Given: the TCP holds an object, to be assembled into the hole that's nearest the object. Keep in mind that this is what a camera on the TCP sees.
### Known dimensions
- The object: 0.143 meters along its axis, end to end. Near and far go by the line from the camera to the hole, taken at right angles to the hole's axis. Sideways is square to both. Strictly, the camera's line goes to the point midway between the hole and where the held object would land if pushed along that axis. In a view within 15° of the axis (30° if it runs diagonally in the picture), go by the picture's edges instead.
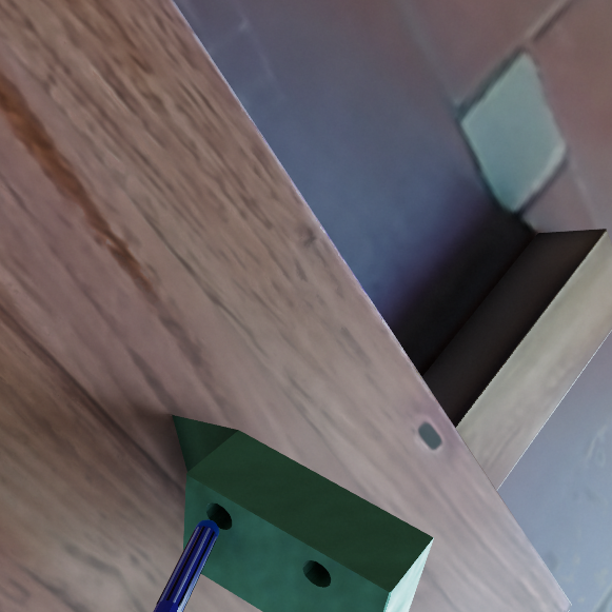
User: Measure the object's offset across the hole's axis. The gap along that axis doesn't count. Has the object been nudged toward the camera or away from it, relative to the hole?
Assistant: Away from it
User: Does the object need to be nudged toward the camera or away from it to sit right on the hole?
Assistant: Toward it
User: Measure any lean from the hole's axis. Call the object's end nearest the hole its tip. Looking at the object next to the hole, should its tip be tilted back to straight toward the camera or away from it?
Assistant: Its tip should be tilted back toward the camera.
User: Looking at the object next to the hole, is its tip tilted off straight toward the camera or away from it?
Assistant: Its tip is tilted off away from the camera.
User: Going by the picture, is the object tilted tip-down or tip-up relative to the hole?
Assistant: tip-up
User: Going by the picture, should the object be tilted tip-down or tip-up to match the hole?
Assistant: tip-down
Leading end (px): [209, 526]
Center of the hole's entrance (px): [219, 516]
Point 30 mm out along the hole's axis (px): [149, 579]
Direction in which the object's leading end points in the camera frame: [0.13, -0.54, 0.83]
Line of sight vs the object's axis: 39°
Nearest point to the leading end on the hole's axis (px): [211, 523]
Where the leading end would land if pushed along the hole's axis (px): [216, 520]
